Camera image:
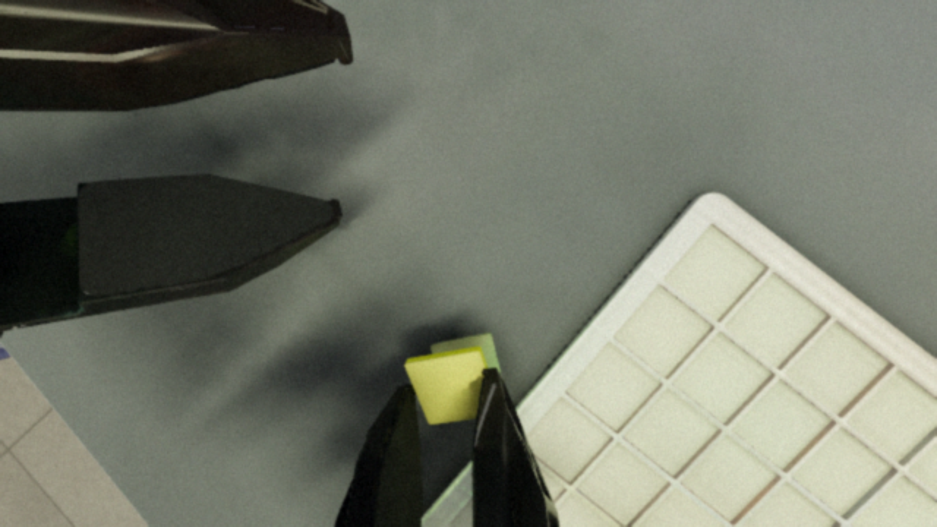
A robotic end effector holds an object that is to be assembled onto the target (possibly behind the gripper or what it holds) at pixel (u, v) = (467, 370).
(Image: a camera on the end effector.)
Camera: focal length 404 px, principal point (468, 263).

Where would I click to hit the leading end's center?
(454, 384)
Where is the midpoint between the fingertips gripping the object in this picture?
(451, 379)
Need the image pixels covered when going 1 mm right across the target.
2.4
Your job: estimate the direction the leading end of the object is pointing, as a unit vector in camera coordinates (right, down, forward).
[0.14, -0.38, 0.91]
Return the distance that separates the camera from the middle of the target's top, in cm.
17.8 cm
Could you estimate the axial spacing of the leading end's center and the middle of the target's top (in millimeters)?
32 mm
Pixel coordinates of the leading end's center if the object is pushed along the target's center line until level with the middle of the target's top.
(464, 354)
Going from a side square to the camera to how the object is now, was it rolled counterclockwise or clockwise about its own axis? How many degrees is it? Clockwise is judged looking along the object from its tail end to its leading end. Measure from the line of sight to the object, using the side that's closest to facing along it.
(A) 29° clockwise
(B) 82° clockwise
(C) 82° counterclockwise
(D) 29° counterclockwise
D
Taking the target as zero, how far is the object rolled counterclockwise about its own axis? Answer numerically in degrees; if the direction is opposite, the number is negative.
1
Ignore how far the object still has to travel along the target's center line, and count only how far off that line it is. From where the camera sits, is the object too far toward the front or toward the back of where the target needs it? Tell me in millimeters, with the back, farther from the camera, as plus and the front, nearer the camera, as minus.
-6 mm
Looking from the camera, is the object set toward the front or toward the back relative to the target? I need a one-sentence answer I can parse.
It is set toward the front.
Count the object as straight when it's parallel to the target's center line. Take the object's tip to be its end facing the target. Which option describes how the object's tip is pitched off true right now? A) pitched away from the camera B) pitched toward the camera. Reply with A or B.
B
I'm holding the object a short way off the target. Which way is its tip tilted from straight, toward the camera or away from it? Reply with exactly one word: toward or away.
toward
